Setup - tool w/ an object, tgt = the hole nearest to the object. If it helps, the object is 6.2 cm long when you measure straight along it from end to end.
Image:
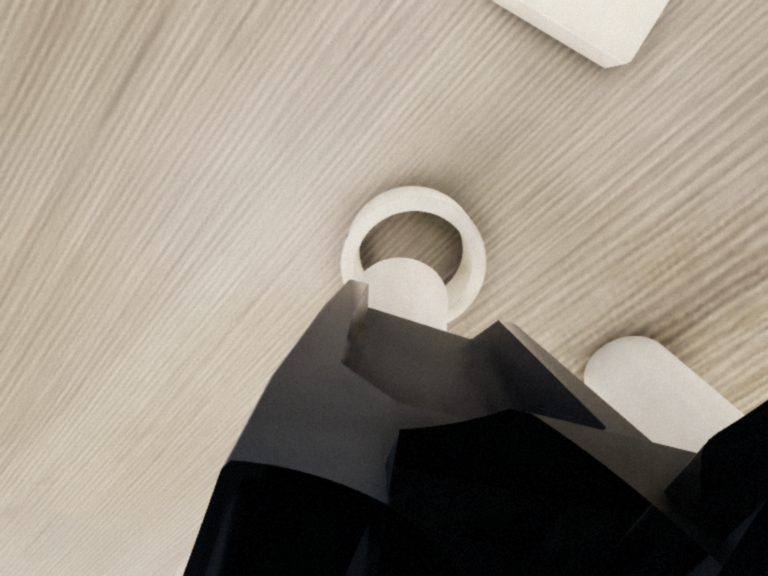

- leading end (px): (399, 302)
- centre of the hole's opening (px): (413, 269)
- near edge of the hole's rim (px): (408, 211)
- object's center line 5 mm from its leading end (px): (399, 311)
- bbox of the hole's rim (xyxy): [355, 211, 471, 320]
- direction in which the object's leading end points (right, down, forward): [0.00, -0.39, 0.92]
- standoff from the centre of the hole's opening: 14.7 mm
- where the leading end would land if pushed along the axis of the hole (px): (398, 280)
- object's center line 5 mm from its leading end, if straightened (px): (399, 311)
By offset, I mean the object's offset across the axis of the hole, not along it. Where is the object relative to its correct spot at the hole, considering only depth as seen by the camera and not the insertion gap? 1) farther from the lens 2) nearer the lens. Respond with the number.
1
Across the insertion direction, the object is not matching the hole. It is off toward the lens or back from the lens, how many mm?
Back from the lens, 3.0 mm.
